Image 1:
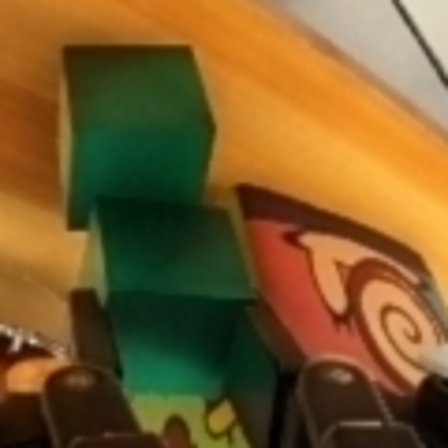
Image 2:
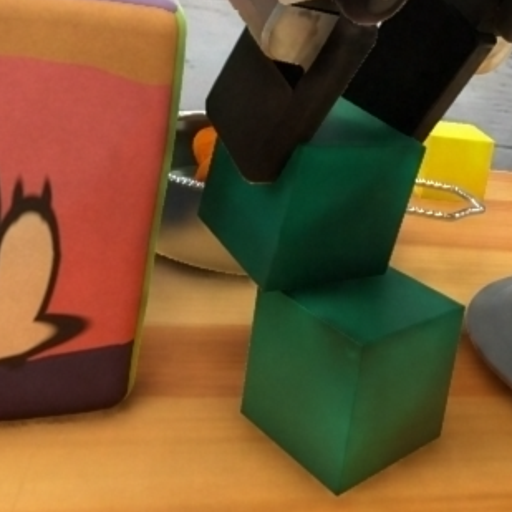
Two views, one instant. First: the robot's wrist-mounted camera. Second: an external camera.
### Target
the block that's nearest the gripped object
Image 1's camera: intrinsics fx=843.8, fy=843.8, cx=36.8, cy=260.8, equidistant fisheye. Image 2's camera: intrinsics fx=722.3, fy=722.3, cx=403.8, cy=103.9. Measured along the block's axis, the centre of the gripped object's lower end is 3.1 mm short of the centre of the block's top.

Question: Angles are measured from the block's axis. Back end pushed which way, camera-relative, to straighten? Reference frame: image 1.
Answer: Away from the camera.
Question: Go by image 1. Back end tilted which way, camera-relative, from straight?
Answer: Toward the camera.
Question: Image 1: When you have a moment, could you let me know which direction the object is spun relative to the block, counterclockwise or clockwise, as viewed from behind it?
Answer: Clockwise
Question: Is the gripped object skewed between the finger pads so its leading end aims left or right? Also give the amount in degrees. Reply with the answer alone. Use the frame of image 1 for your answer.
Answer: left, 1°
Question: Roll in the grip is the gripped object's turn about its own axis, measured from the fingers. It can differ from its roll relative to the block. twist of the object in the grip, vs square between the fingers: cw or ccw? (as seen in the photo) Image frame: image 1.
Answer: cw
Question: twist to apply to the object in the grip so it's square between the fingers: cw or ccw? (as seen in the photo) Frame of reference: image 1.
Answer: ccw
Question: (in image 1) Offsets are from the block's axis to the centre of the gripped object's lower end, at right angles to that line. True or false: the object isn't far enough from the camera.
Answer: False
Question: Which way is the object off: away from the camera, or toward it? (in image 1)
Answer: away
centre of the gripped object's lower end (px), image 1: (149, 252)
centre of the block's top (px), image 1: (138, 183)
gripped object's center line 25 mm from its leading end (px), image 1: (164, 333)
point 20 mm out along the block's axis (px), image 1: (151, 256)
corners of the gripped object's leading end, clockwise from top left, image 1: (94, 194), (229, 206), (196, 304), (73, 295)
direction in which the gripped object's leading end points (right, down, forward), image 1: [-0.03, -0.65, 0.76]
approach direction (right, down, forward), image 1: [-0.04, -0.76, 0.65]
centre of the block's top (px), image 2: (363, 291)
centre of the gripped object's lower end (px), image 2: (290, 245)
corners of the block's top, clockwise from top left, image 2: (256, 276), (364, 250), (467, 305), (362, 345)
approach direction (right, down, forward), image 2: [-0.16, 0.97, 0.17]
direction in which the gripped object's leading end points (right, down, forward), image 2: [-0.29, 0.92, 0.25]
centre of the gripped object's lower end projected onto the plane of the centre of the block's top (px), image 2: (288, 259)
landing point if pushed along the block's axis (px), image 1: (147, 242)
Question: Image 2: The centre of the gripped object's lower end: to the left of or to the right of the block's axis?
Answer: left
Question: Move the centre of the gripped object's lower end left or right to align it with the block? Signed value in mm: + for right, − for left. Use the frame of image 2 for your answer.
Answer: 16
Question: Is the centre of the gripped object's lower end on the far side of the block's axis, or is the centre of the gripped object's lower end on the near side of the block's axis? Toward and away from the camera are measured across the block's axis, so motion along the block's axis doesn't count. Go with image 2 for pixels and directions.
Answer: far side
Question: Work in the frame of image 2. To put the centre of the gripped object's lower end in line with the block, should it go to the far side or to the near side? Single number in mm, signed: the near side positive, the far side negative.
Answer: 10
